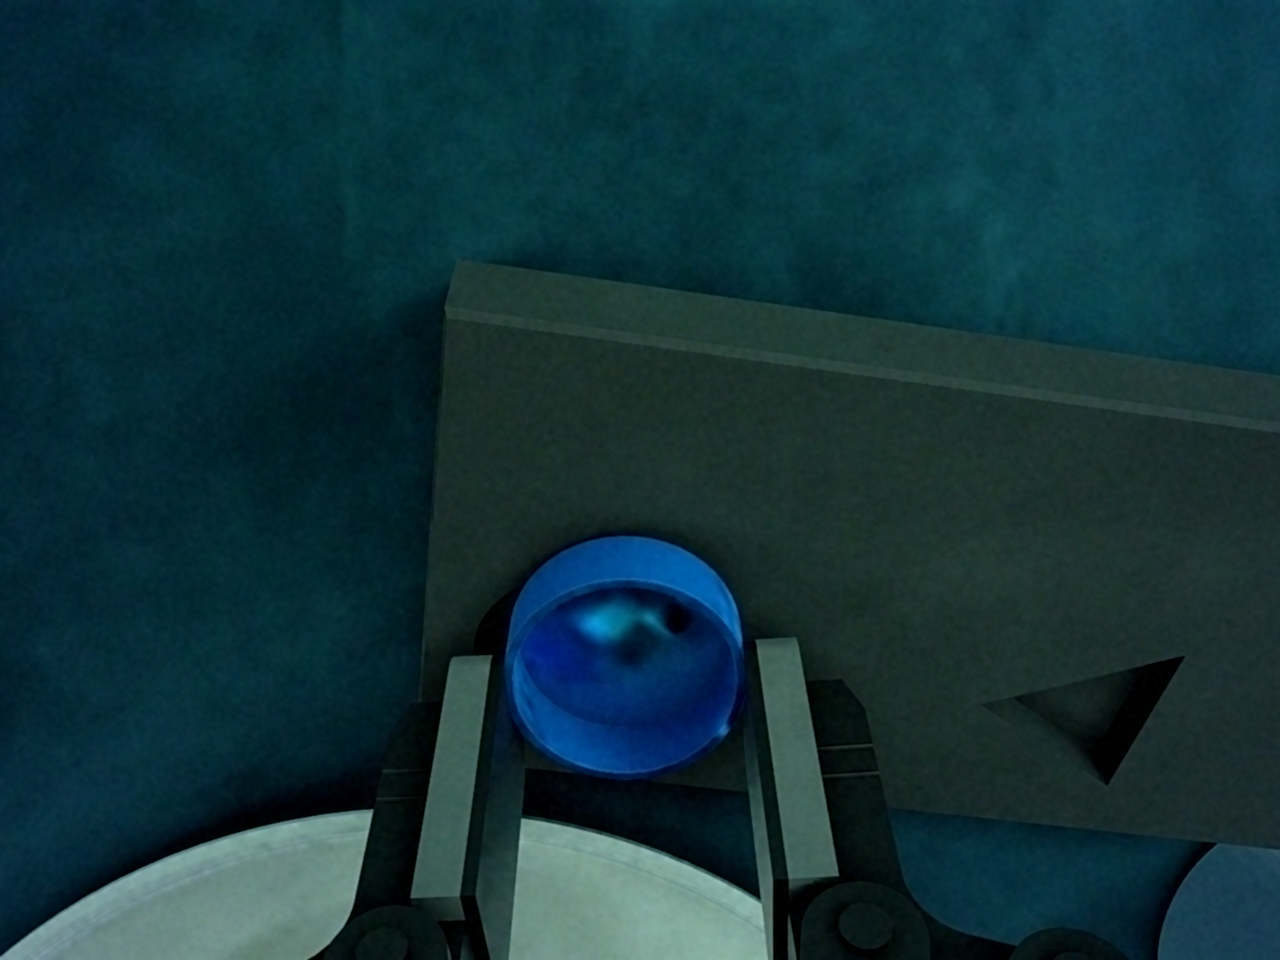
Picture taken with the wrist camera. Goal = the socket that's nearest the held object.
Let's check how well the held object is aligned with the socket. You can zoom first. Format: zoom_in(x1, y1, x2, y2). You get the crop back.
zoom_in(430, 240, 1000, 810)
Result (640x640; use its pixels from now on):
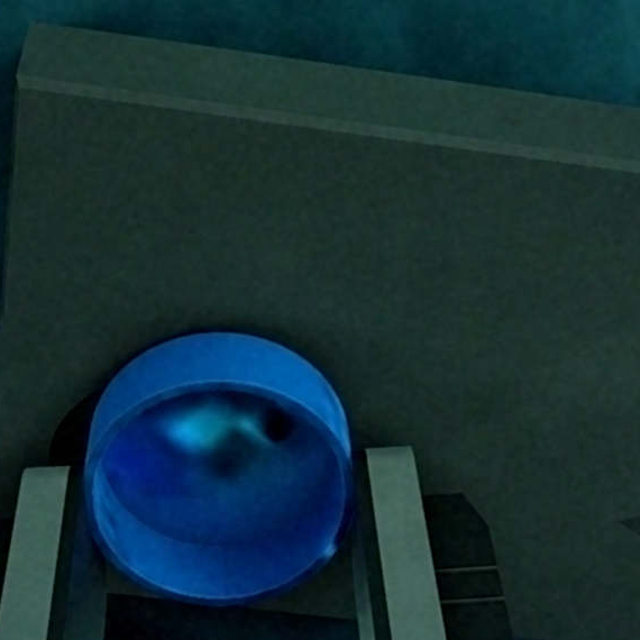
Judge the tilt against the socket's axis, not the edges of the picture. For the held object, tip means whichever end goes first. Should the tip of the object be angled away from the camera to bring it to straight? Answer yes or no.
no
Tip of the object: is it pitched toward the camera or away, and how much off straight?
Away, 12°
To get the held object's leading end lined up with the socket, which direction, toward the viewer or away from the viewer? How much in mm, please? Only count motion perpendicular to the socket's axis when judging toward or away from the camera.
10 mm away
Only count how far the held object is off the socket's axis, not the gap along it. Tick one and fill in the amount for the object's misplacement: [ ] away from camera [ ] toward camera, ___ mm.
Toward camera, 10 mm
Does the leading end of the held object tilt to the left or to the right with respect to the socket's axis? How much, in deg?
1° left
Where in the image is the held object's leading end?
[219, 444]
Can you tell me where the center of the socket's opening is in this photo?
[181, 470]
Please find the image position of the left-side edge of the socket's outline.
[48, 464]
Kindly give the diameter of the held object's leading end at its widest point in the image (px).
258
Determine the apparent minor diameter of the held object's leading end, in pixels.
216
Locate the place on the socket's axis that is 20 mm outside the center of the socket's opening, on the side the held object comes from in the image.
[173, 600]
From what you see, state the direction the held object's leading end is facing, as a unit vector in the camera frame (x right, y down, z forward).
[-0.01, -0.44, 0.90]
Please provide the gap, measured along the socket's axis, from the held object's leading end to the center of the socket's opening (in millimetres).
5
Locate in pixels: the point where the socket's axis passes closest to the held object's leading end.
[179, 502]
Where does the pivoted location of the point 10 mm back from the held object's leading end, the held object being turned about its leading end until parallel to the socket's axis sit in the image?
[217, 508]
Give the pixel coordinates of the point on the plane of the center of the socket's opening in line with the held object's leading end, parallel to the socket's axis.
[220, 413]
